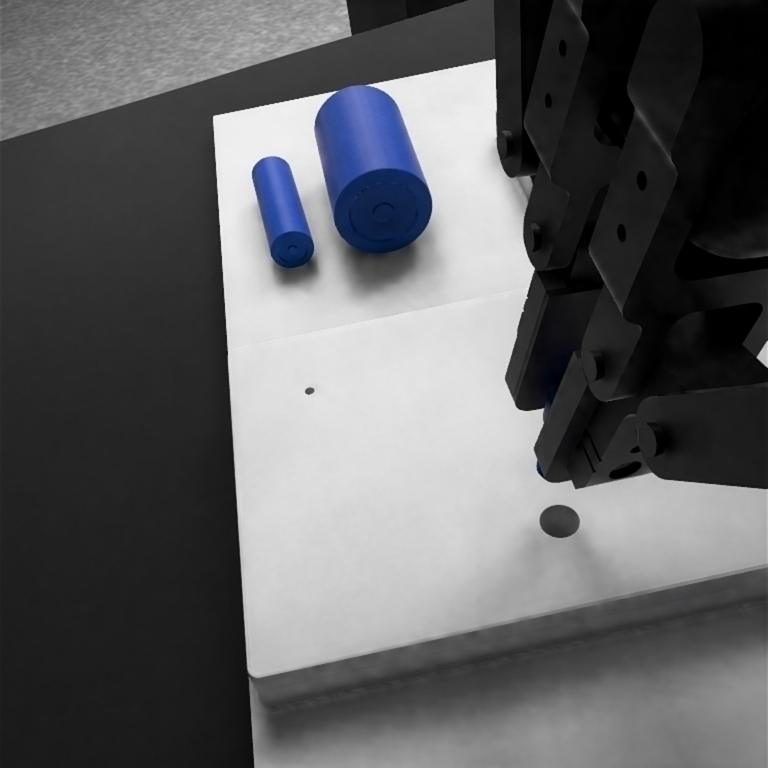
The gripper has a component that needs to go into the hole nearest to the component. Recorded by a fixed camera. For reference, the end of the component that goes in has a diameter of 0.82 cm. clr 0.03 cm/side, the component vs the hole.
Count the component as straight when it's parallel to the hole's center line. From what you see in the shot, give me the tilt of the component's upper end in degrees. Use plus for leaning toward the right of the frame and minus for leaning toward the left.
11°

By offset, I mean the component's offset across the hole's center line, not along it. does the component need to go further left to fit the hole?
no

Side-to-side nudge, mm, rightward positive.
1.5 mm

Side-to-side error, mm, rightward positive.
-1.5 mm

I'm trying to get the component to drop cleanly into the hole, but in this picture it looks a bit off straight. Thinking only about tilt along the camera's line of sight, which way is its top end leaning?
Toward the camera

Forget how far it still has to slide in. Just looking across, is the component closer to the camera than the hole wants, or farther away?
farther away
